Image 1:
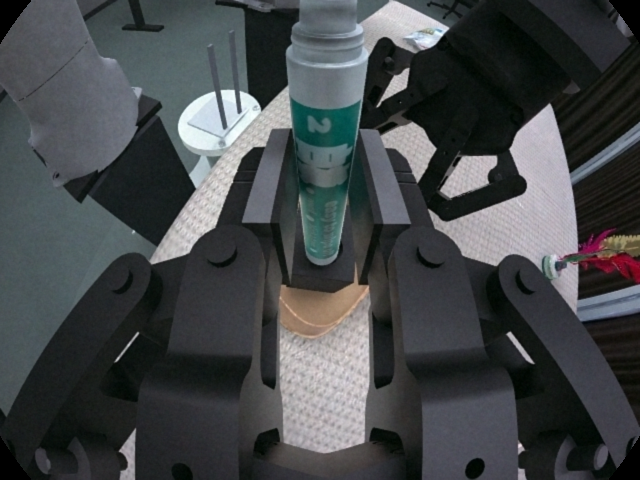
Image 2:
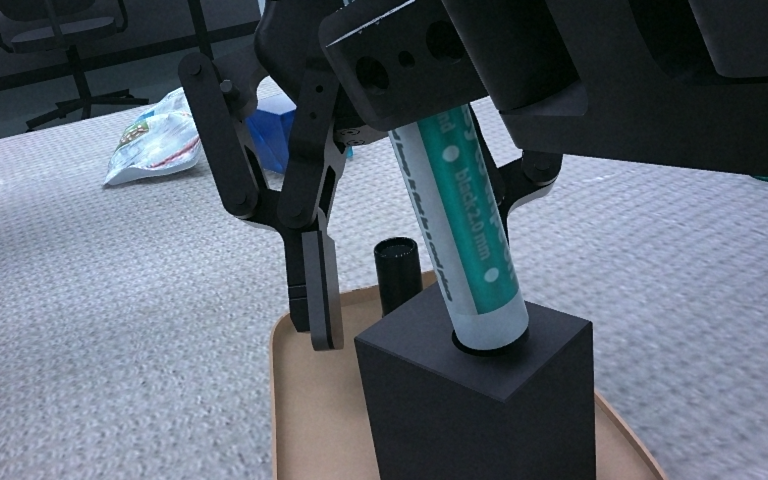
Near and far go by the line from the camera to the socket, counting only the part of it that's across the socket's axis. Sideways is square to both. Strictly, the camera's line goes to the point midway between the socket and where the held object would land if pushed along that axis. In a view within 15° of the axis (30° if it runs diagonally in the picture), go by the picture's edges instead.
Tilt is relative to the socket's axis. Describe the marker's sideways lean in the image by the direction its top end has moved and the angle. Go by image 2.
Left, 10°
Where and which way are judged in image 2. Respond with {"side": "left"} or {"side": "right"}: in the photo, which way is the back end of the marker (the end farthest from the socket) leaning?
{"side": "left"}
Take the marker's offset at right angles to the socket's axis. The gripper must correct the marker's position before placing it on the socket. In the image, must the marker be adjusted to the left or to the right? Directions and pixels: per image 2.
To the left
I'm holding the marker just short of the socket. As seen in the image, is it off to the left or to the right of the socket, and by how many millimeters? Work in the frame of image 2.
To the right, 0.7 mm
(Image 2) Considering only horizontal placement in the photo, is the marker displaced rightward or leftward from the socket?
It's displaced rightward.
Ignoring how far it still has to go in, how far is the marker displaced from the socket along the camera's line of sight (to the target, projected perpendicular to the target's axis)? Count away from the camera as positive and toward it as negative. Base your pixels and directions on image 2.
-4.4 mm
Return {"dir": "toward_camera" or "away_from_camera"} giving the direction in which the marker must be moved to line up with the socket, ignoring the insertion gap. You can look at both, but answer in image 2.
{"dir": "away_from_camera"}
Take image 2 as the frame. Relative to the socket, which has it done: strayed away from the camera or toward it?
toward
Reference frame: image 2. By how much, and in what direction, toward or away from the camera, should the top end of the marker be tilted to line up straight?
4° away from the camera
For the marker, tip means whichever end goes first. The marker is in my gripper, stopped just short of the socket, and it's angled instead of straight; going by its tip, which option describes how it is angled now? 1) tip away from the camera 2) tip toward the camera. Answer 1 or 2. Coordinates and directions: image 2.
1
